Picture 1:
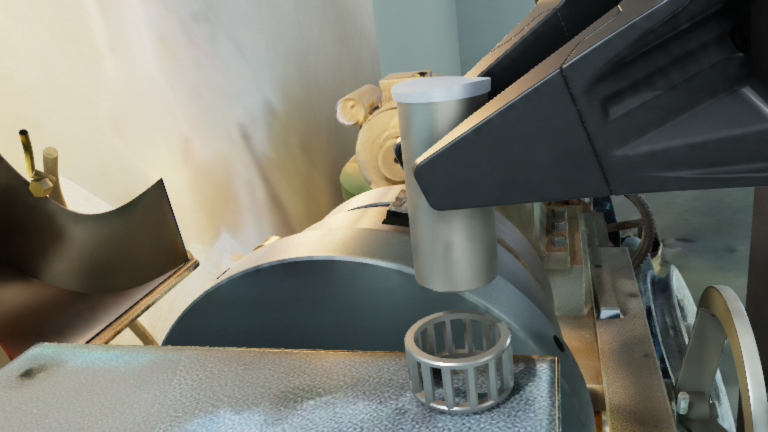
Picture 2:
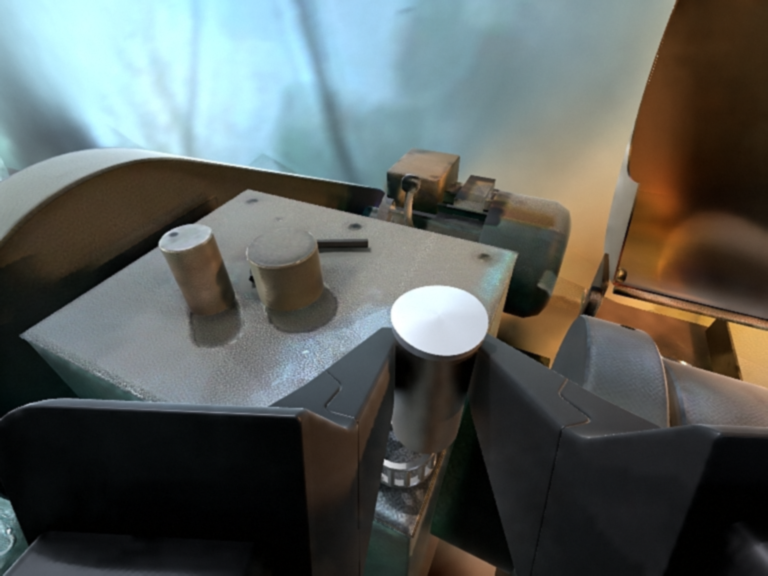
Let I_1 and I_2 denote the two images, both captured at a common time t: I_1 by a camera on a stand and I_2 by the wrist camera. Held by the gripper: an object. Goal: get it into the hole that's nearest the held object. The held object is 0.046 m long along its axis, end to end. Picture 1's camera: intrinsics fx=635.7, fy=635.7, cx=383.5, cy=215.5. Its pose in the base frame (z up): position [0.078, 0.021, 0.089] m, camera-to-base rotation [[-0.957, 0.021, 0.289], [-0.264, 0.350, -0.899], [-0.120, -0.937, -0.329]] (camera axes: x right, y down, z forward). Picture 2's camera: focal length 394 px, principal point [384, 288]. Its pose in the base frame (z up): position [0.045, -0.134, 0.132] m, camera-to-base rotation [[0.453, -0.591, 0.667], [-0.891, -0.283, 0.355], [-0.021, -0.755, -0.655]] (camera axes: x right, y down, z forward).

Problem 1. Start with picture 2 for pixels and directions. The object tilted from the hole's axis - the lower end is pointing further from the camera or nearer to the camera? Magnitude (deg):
Further, 1°

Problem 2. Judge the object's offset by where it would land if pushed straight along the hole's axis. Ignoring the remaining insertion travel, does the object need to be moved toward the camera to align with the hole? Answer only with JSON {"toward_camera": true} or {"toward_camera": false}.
{"toward_camera": false}

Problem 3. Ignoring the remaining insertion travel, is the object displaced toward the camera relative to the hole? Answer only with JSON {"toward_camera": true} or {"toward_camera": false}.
{"toward_camera": true}
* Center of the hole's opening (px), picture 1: [456, 334]
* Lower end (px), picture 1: [456, 275]
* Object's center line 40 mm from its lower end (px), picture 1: [442, 107]
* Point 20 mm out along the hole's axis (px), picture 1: [449, 255]
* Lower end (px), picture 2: [424, 422]
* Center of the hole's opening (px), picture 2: [400, 432]
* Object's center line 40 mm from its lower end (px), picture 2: [436, 332]
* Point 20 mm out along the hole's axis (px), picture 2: [401, 397]
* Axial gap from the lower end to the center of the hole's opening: 11.5 mm
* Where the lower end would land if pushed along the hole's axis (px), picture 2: [423, 441]
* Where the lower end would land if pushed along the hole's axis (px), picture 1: [460, 318]

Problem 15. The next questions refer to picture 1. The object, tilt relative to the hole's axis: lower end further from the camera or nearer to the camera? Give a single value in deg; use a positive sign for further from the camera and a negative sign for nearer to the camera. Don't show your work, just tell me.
-1

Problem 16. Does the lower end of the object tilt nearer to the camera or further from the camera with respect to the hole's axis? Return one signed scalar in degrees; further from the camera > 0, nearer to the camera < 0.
-1
